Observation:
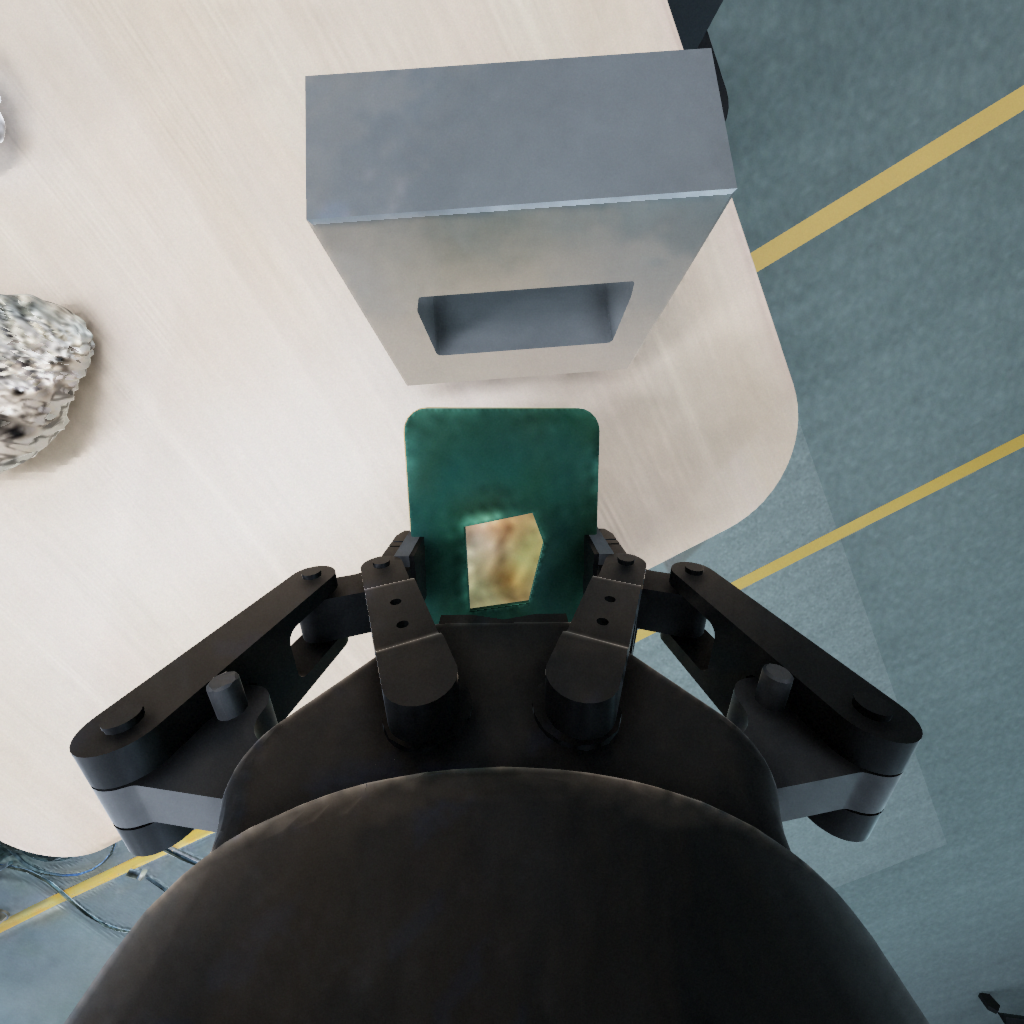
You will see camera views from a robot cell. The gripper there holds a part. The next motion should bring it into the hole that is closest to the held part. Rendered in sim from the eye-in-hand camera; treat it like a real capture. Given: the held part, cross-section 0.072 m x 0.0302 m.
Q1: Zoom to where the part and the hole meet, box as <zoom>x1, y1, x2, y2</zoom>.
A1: <zoom>190, 180, 690, 680</zoom>
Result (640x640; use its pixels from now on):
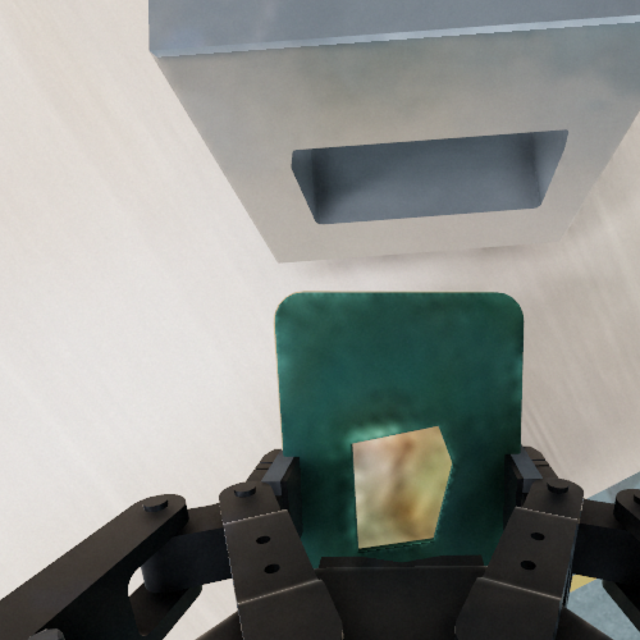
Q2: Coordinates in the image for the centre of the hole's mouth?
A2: x=428, y=183
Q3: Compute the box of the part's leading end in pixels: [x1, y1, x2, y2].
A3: [288, 286, 501, 300]
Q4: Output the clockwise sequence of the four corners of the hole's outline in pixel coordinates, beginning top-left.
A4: x=285, y=150, x=575, y=128, x=539, y=208, x=313, y=225
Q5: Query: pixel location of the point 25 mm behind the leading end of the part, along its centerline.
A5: x=399, y=376
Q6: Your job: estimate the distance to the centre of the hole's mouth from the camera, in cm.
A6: 15.7 cm
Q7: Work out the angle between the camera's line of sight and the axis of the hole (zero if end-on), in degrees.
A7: 55°
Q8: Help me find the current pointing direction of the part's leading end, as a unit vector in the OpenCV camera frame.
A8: [-0.01, -0.99, -0.15]
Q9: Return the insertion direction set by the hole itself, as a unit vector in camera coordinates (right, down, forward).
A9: [-0.08, -0.99, 0.13]
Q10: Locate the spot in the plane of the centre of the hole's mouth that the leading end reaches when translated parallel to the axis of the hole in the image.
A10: x=390, y=197
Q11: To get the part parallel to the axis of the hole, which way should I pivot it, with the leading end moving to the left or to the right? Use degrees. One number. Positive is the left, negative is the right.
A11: 4
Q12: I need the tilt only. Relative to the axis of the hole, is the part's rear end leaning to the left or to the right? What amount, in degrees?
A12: left, 4°
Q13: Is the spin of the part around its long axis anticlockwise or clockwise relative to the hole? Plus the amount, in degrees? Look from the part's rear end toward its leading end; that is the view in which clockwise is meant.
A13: 0°
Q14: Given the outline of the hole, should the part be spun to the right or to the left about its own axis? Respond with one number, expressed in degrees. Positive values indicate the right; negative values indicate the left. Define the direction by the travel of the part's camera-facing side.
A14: 0
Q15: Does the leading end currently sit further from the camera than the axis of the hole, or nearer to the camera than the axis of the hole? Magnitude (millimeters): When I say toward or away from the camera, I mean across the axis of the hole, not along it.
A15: further, 5.1 mm
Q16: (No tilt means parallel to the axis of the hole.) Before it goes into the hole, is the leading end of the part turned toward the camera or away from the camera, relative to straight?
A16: toward
